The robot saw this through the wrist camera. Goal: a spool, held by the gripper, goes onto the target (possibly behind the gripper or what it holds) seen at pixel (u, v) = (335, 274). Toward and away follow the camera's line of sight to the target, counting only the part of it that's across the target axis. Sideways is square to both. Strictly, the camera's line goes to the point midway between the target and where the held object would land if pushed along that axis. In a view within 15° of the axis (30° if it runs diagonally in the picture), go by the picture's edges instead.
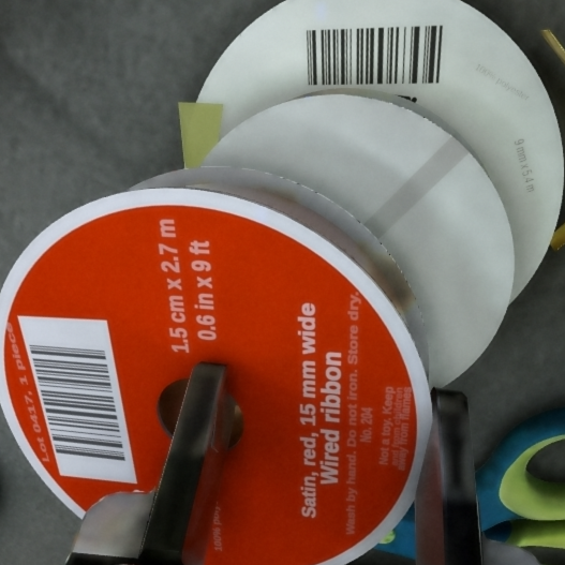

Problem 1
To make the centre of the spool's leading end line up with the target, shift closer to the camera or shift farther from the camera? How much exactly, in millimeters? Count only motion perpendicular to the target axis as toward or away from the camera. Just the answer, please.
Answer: 33.0 mm closer
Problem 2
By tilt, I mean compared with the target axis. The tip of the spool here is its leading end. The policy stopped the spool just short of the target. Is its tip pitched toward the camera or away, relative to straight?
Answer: Its tip is pitched away from the camera.
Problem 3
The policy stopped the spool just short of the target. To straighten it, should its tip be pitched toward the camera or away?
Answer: Its tip should be pitched toward the camera.
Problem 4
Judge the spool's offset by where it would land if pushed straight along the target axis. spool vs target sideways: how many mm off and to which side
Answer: 12.4 mm, left
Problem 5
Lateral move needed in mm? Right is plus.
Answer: 12.4 mm
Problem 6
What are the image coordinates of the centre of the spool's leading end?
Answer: (234, 361)
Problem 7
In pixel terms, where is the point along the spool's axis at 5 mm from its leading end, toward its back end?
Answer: (228, 370)
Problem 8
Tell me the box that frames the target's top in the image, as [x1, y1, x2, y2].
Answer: [176, 97, 512, 411]
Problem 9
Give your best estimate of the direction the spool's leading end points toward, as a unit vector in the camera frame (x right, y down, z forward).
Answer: [0.18, -0.39, 0.91]
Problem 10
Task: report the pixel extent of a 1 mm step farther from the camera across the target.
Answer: 3.7
